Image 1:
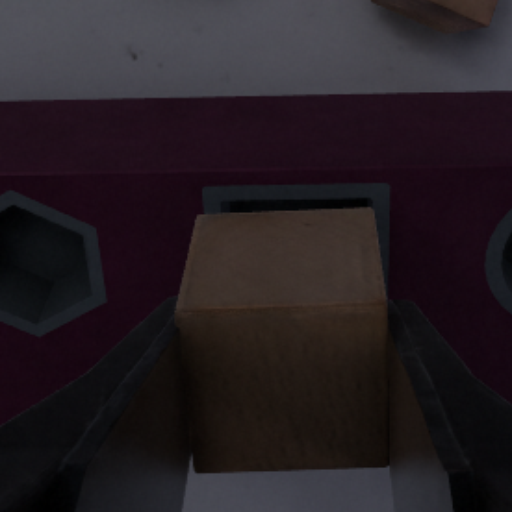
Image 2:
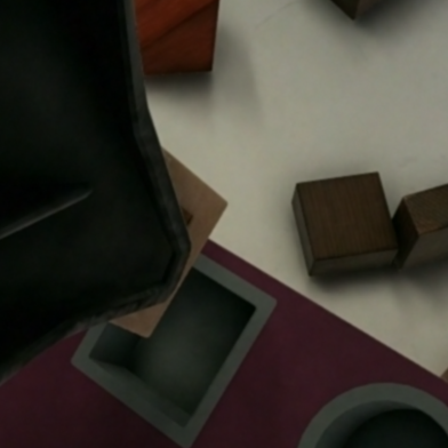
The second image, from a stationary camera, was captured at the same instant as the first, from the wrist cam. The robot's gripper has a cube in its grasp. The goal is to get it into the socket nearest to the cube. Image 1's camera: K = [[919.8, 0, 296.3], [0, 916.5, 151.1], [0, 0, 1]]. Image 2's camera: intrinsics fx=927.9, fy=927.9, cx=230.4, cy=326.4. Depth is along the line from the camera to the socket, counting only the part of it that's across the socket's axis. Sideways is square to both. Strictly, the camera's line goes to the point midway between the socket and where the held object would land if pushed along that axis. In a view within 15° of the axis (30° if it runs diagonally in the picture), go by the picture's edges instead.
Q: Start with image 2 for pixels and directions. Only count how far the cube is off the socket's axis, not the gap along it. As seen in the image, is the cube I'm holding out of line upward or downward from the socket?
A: upward
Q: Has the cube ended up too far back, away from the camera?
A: No
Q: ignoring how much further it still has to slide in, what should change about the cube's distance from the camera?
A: make it farther
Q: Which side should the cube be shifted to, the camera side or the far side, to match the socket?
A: The far side, 1.5 mm.
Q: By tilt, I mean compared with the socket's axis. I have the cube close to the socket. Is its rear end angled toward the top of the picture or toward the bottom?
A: Top
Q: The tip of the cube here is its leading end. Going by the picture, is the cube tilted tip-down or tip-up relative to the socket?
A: tip-down
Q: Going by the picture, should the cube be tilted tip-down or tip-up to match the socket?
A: tip-up
